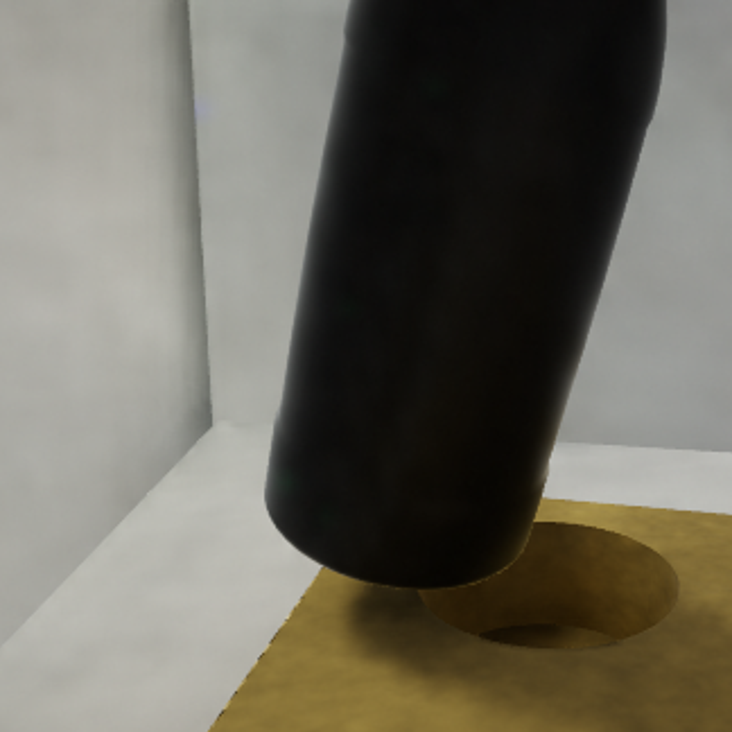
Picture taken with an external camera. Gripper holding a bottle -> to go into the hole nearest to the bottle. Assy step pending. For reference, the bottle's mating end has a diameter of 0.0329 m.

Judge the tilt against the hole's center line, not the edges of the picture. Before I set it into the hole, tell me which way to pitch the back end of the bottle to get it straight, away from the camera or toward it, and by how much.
Away from the camera by 6°

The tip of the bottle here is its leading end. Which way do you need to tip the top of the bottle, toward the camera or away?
away

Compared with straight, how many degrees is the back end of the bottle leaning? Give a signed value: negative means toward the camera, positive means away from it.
-6°

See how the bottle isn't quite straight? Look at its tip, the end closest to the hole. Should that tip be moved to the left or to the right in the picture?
Right

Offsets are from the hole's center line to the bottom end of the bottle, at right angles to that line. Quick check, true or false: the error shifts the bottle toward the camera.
True

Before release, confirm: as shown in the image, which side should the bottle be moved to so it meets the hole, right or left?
Right
